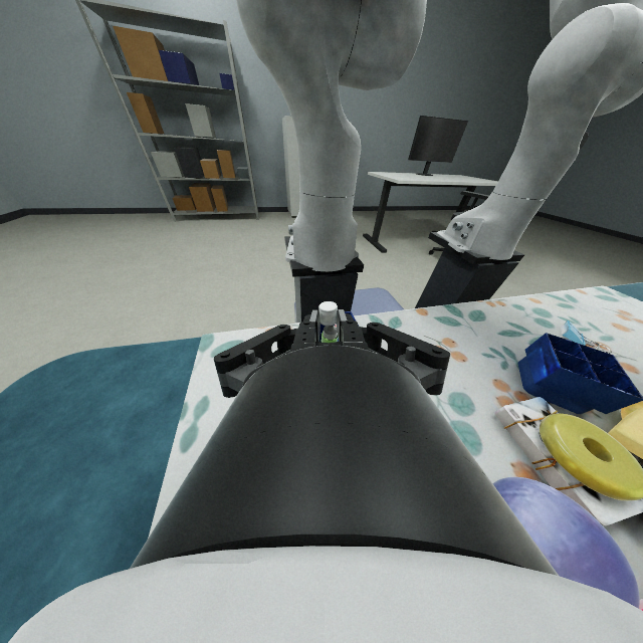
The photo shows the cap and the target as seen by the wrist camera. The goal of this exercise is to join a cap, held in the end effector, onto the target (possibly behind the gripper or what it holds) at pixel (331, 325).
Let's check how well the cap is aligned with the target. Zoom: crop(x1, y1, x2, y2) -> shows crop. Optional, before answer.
crop(270, 260, 380, 370)
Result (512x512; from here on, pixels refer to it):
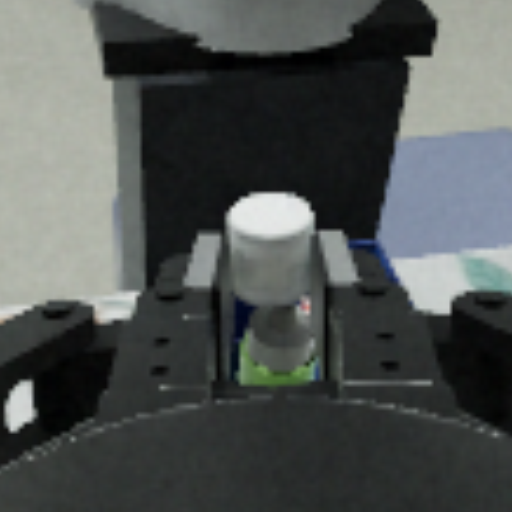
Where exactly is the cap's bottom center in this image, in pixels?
(271, 284)
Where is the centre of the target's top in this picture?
(284, 304)
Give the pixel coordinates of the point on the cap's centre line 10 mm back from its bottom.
(270, 246)
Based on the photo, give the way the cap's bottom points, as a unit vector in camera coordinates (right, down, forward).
[0.04, 0.82, 0.57]
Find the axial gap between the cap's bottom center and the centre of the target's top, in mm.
4
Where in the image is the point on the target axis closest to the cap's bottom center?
(285, 290)
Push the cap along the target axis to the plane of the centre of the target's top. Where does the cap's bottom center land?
(270, 298)
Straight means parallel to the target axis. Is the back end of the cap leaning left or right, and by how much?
Left, 5.7°
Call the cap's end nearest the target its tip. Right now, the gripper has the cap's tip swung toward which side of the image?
Right
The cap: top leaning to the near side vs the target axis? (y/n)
no
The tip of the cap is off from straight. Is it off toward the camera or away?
toward
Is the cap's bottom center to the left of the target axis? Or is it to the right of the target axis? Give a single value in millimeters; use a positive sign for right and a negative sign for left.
-3
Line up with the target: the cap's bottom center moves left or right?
right
